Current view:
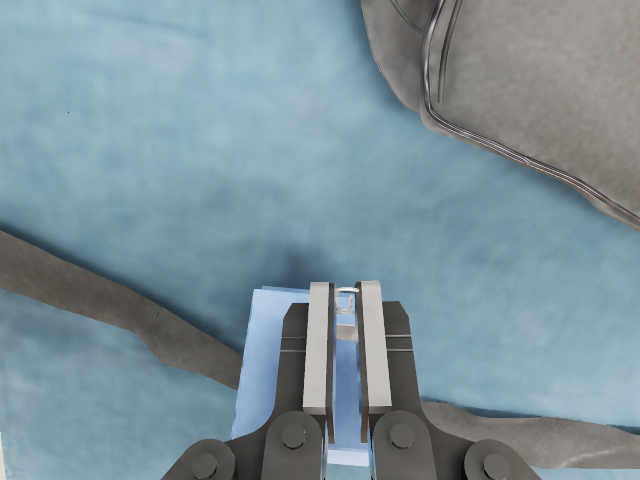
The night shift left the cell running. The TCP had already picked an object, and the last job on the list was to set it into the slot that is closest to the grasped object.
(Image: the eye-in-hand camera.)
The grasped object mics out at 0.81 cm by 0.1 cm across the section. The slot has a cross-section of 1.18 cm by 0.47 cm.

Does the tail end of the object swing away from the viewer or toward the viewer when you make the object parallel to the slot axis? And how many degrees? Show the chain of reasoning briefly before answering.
If it were straight, the object would be seen about 26° from end-on
It's seen about 12° from end-on
Its tail end leans 26 - 12 = 14° toward the viewer, so its leading end points away from the viewer
So: 14° away
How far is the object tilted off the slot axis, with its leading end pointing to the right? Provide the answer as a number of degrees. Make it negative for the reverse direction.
+3
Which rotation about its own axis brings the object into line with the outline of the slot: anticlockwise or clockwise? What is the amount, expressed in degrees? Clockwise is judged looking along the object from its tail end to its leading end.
3° clockwise
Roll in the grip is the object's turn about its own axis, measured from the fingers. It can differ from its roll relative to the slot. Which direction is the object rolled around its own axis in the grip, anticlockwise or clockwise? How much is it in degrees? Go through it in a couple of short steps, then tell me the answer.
Across its leading end, its midline runs from (335, 312) to (355, 313)
Square in the fingers, that would run from (335, 313) to (355, 312)
So it's rolled about 1° clockwise
So: 1° clockwise
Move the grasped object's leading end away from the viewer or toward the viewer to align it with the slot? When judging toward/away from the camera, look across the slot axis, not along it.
Toward
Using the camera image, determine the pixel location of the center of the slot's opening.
(340, 331)
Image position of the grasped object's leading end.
(345, 313)
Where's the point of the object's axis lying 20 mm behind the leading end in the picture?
(345, 297)
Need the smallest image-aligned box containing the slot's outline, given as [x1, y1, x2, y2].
[322, 323, 357, 339]
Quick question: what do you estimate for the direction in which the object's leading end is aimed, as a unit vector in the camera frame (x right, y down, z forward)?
[0.05, 0.35, 0.94]
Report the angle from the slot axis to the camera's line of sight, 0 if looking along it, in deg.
24
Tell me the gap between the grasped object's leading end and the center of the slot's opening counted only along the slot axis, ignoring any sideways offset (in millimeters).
10.8
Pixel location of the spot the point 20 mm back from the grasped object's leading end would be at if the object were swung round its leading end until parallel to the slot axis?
(353, 282)
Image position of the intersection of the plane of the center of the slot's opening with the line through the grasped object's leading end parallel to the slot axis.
(341, 327)
